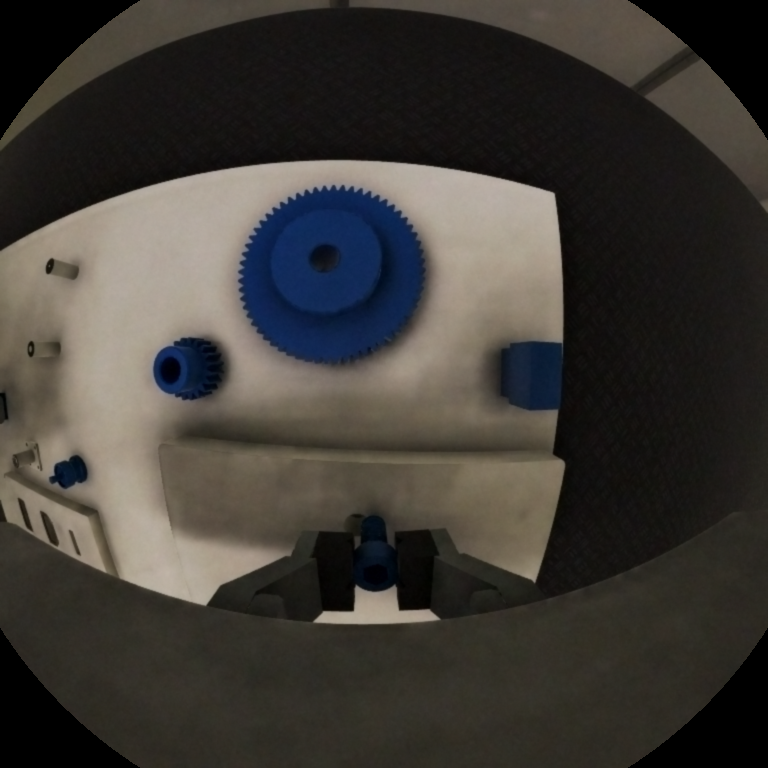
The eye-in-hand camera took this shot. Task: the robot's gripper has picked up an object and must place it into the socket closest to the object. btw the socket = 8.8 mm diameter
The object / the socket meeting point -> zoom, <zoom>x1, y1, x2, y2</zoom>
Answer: <zoom>320, 470, 420, 570</zoom>
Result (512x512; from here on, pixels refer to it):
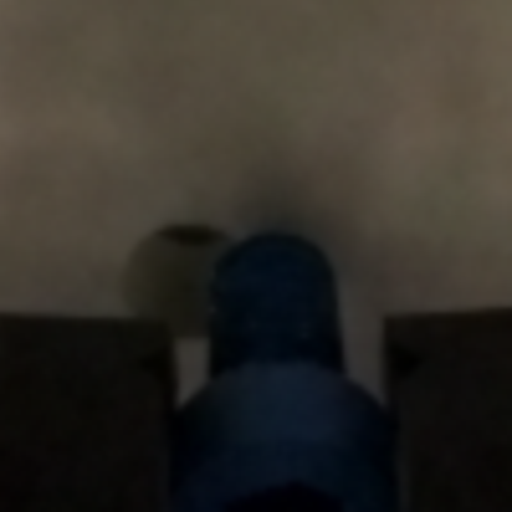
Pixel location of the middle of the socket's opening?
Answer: (189, 284)
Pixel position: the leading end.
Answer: (272, 282)
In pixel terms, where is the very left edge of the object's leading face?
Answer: (209, 281)
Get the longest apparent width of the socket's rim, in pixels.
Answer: 134
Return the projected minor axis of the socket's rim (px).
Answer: 111
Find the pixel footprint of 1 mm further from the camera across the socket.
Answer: 12.6
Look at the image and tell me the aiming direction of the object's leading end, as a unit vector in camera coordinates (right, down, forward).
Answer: [-0.05, -0.06, 1.00]
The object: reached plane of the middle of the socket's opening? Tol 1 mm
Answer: yes
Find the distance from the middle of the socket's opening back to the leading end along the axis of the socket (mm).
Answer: 0.7
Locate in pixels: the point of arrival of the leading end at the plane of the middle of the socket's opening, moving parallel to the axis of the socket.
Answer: (272, 277)
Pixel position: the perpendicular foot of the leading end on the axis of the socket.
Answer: (189, 289)
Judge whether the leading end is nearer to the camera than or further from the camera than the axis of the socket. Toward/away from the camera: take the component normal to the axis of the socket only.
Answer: nearer
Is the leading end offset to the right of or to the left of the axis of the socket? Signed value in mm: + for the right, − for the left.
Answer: 5.4
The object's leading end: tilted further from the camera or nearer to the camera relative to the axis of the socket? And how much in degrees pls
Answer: 1° further
